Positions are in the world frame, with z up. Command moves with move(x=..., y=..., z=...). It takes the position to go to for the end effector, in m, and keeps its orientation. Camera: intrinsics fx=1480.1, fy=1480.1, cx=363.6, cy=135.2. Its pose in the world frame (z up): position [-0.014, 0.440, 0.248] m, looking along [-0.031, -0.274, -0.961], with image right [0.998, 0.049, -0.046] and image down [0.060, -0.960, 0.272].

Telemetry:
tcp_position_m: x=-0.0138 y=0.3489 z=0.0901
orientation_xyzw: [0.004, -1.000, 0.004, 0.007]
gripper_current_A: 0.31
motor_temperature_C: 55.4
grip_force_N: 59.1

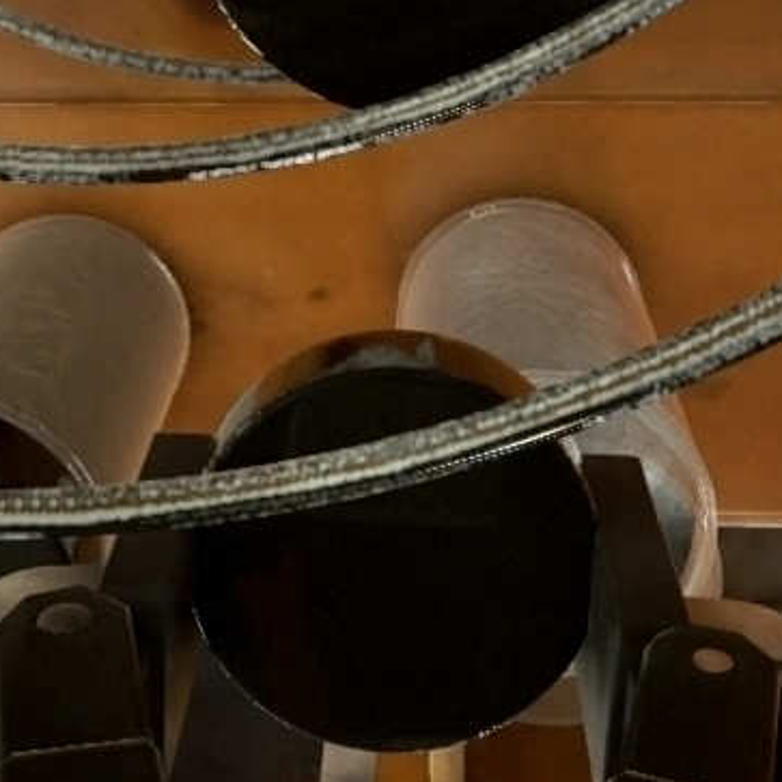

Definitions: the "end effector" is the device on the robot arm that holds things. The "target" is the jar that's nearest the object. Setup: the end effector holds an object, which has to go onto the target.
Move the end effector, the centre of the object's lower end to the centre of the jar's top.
move(x=0.0065, y=0.3352, z=0.0803)
